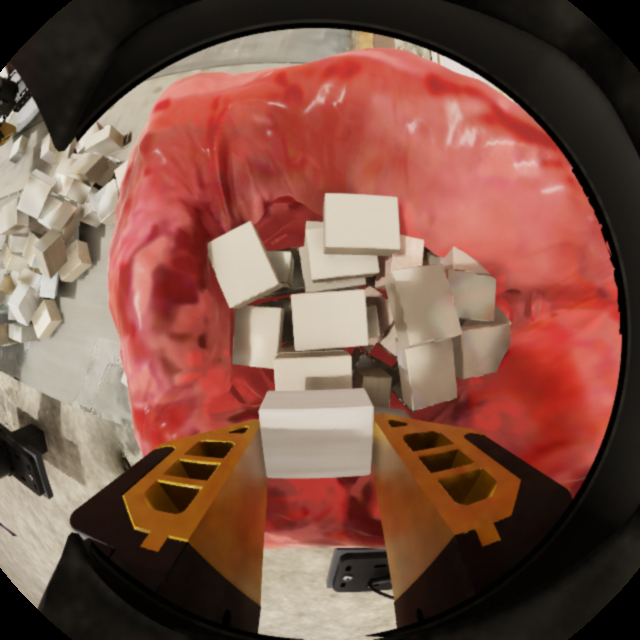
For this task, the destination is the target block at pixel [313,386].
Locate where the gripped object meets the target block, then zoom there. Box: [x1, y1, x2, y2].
[230, 300, 380, 450]
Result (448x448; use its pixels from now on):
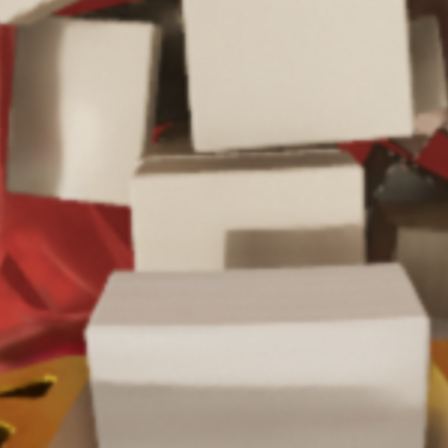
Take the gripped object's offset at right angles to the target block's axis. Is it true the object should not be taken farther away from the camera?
Yes
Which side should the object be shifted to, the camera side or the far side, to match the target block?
The camera side, 7.6 mm.
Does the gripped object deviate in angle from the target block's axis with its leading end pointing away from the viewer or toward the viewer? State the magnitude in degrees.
4° toward
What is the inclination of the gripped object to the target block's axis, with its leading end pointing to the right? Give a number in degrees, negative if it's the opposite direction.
+1
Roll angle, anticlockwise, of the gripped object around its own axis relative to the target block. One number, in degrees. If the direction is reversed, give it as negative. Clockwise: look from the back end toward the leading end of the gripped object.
-1
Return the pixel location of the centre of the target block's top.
(250, 258)
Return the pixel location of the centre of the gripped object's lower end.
(259, 366)
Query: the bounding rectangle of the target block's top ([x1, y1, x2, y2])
[127, 164, 368, 345]
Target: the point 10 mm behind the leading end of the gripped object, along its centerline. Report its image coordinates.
(260, 405)
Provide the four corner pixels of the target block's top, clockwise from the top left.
(127, 174), (365, 164), (368, 335), (139, 345)
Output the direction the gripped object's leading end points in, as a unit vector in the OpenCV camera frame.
[-0.02, -0.10, 0.99]
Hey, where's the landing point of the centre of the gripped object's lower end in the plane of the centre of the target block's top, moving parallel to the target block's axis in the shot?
(256, 305)
